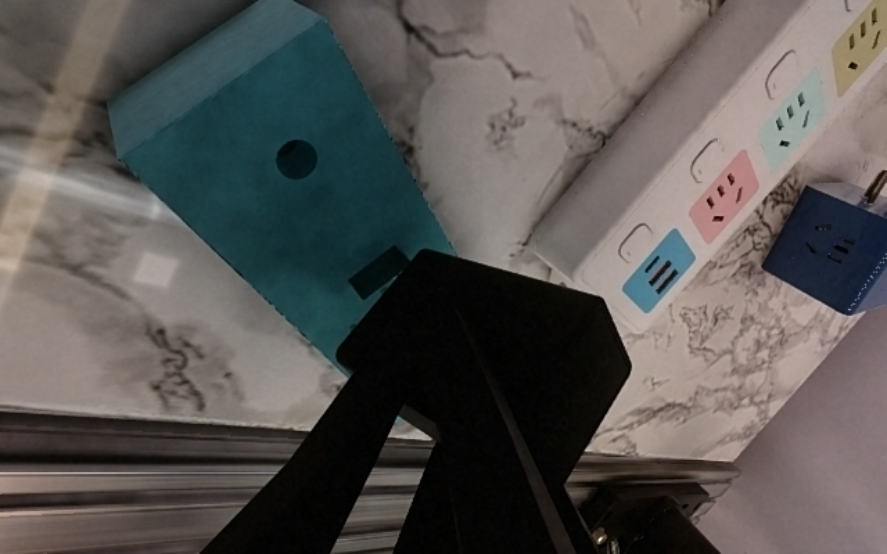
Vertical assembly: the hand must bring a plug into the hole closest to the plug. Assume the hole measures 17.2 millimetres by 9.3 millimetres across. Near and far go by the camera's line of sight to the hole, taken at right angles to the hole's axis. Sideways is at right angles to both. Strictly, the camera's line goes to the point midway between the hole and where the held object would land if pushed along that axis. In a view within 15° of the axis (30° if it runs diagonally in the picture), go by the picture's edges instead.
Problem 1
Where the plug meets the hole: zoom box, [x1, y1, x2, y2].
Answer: [280, 220, 450, 390]
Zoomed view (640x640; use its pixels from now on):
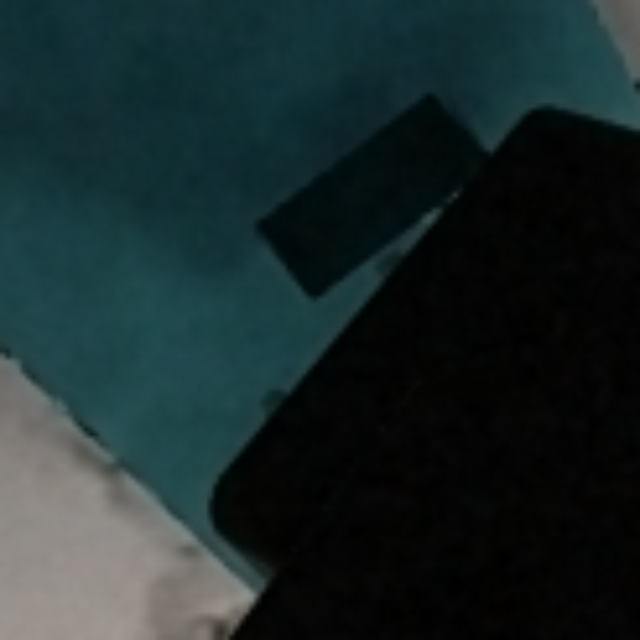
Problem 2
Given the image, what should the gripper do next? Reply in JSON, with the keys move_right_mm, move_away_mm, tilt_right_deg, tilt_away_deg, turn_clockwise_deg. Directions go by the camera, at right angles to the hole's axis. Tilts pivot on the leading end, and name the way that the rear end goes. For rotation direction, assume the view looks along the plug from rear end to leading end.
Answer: {"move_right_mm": 8.8, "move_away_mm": -1.6, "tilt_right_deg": -18, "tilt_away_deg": 8, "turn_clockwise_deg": 1}
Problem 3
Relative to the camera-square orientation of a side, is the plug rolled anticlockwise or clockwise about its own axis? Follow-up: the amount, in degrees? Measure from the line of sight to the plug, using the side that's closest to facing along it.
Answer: 19° clockwise
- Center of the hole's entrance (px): [376, 194]
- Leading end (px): [335, 343]
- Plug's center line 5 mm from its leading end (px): [376, 362]
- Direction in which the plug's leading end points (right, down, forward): [-0.67, -0.22, 0.71]
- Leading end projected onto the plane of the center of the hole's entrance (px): [290, 279]
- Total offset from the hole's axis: 9.0 mm
